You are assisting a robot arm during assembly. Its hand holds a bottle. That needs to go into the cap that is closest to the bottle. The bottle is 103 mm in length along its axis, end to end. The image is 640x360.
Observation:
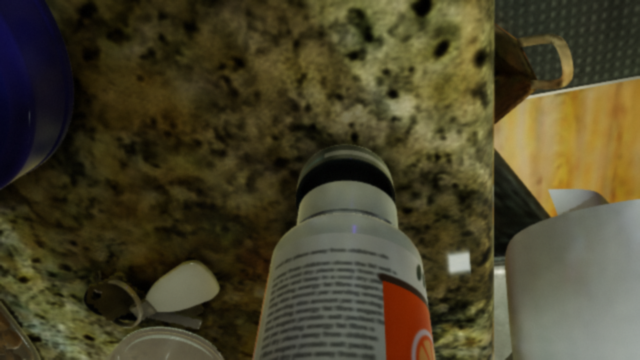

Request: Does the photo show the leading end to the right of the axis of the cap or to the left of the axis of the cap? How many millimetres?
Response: 1 mm right
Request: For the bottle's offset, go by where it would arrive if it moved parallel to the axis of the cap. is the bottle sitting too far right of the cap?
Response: yes
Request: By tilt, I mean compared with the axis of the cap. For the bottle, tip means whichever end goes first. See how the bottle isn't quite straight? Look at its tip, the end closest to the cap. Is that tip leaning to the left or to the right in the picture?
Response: Right
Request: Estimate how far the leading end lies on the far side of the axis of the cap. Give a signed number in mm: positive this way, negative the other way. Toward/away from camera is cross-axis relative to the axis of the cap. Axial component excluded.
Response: 0
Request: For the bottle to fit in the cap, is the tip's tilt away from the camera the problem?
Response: No
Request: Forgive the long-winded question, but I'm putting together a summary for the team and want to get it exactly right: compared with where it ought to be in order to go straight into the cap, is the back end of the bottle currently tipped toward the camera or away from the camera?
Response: Away
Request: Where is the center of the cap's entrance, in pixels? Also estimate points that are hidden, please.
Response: (345, 203)
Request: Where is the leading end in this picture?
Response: (347, 214)
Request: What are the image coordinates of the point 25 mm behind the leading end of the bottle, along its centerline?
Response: (345, 272)
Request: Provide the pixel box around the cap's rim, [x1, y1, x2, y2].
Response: [298, 161, 392, 240]
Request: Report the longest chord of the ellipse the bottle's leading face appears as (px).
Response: 98
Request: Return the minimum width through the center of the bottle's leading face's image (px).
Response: 62
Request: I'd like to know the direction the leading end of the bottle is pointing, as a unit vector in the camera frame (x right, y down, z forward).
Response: [0.07, -0.71, 0.70]
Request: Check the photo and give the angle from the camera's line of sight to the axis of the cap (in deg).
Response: 33
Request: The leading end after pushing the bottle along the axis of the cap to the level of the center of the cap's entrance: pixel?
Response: (346, 202)
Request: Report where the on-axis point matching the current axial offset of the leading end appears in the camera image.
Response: (345, 215)
